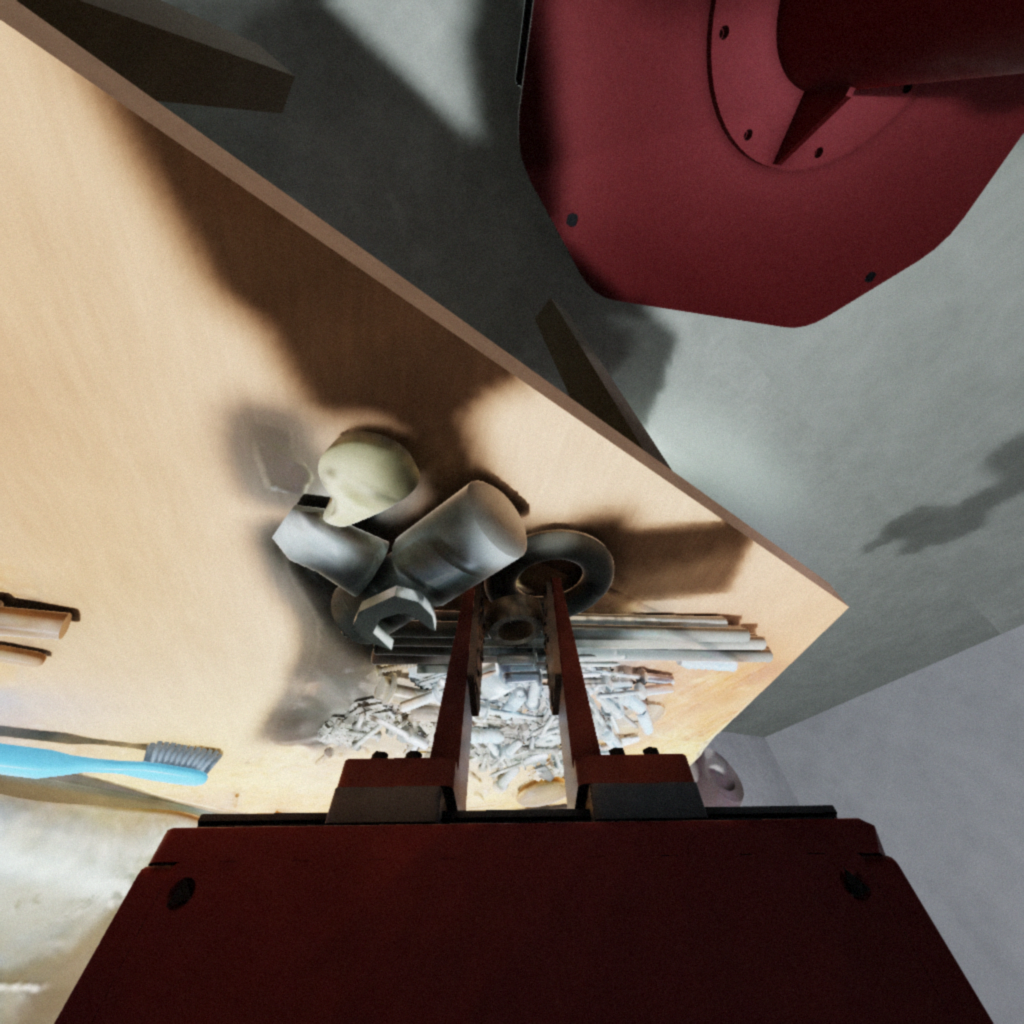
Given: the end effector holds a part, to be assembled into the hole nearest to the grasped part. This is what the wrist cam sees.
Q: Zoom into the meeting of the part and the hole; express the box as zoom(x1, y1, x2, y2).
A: zoom(380, 470, 670, 760)
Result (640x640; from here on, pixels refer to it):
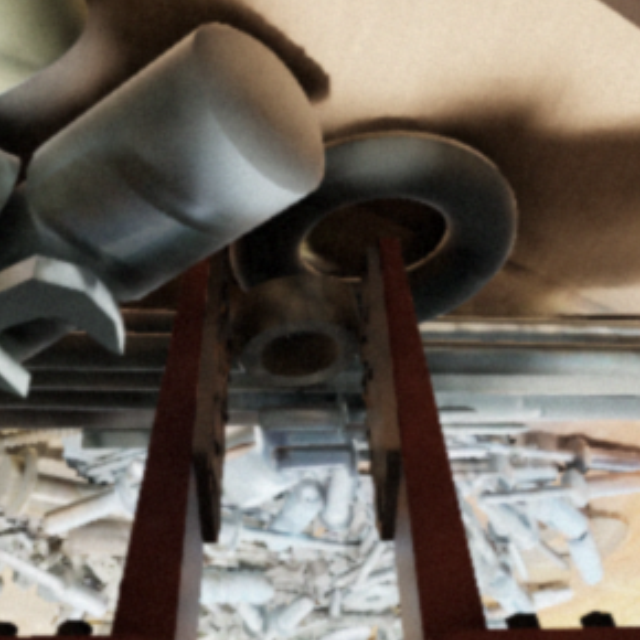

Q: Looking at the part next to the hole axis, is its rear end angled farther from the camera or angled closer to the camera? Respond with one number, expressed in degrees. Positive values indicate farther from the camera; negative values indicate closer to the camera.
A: +1

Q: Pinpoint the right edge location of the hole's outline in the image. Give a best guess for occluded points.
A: (472, 245)

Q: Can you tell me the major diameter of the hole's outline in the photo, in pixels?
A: 188 px

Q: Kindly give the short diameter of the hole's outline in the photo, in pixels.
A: 116 px

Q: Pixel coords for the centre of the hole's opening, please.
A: (379, 261)

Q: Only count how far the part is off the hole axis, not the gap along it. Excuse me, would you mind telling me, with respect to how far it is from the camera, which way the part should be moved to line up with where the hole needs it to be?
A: Nearer the camera

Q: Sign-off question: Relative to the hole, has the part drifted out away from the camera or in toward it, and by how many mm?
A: Out away from the camera, 6.2 mm

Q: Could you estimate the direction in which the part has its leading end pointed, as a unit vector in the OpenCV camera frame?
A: [-0.11, -0.67, 0.73]

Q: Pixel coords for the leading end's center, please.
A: (294, 314)

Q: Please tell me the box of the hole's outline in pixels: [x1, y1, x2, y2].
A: [285, 198, 471, 317]

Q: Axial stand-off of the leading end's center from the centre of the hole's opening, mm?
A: 3.4 mm

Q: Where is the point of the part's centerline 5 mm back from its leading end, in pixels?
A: (297, 338)

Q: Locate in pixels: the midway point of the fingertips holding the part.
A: (295, 292)

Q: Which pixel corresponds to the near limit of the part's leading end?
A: (285, 276)

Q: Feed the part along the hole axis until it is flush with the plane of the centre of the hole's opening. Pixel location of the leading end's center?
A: (292, 298)

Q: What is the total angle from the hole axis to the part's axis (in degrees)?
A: 1 degree
